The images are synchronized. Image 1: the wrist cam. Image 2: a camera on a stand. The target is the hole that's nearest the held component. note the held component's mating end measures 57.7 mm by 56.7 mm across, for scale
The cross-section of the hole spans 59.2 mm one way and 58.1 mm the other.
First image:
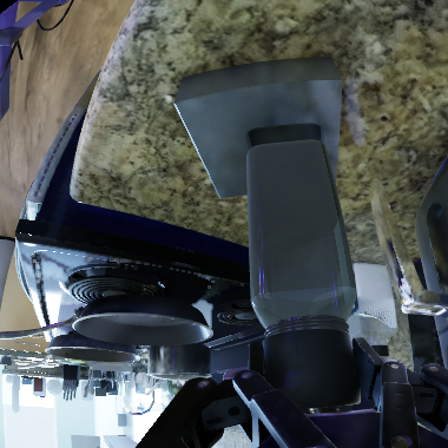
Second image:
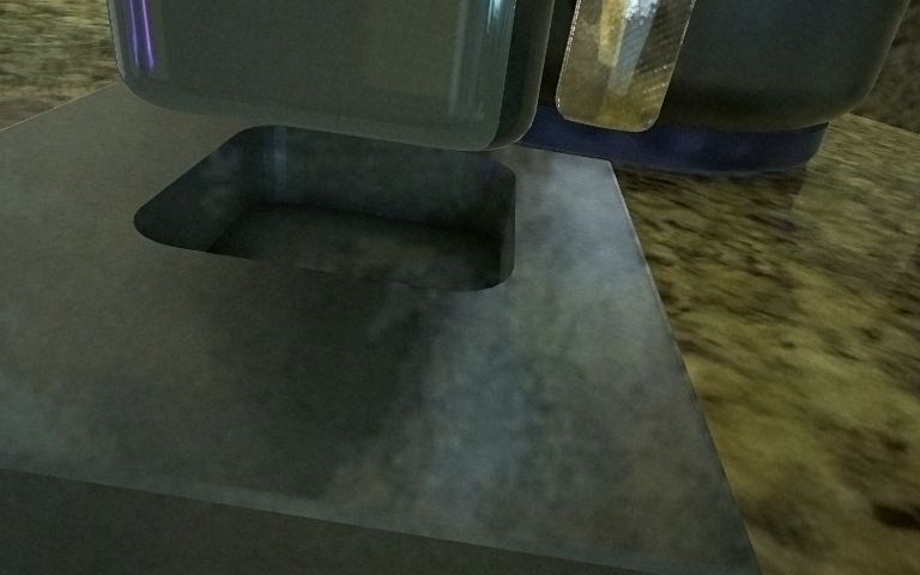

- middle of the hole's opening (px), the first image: [287, 152]
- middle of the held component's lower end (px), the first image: [288, 166]
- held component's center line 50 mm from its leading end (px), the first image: [295, 216]
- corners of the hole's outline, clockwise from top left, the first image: [242, 130], [324, 122], [323, 172], [256, 178]
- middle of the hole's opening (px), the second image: [356, 189]
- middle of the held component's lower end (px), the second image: [362, 95]
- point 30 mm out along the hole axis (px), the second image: [366, 11]
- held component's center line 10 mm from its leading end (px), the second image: [364, 31]
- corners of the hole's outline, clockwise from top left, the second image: [103, 235], [255, 118], [516, 160], [514, 302]
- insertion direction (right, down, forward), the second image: [-0.14, 0.85, 0.51]
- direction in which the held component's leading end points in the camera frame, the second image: [-0.11, 0.87, 0.48]
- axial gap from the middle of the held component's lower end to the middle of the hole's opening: 16.9 mm
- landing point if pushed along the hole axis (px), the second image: [356, 190]
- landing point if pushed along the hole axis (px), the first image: [287, 152]

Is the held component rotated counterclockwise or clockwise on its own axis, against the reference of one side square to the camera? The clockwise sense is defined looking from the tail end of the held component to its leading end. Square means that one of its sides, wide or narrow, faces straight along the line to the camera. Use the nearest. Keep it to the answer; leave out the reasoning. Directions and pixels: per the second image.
clockwise

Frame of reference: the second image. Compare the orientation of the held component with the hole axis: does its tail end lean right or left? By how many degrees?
left, 1°

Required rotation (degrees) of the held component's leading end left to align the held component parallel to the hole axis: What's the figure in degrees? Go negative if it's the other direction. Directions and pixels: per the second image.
1

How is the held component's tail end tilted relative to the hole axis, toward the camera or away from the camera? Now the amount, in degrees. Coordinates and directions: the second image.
away, 2°

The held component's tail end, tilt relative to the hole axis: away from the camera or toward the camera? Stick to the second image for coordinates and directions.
away

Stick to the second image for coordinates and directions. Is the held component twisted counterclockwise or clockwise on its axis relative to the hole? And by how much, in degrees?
clockwise, 1°

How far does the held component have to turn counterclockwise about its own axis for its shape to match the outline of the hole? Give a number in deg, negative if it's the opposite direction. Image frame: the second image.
1
